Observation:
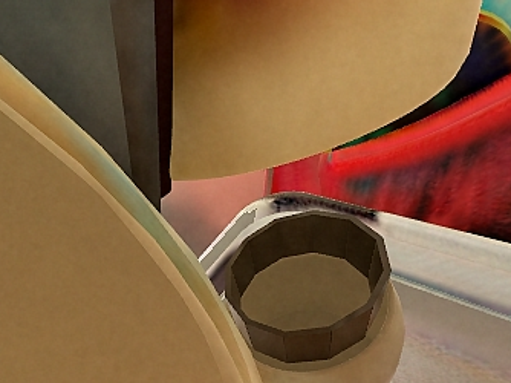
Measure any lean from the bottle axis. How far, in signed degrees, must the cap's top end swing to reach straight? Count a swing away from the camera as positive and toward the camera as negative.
-13.0°

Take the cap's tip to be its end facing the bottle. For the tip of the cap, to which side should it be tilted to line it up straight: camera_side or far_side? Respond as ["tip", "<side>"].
["tip", "far_side"]

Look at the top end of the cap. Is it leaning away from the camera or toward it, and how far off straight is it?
Away from the camera, 13.0 degrees

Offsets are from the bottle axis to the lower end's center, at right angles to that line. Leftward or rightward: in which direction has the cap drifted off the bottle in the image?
Leftward

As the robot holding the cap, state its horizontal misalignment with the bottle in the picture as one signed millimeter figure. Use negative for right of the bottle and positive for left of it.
+3 mm

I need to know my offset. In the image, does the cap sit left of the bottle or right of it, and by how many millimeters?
Left of it, 3 mm

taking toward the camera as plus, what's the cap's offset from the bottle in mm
+2 mm
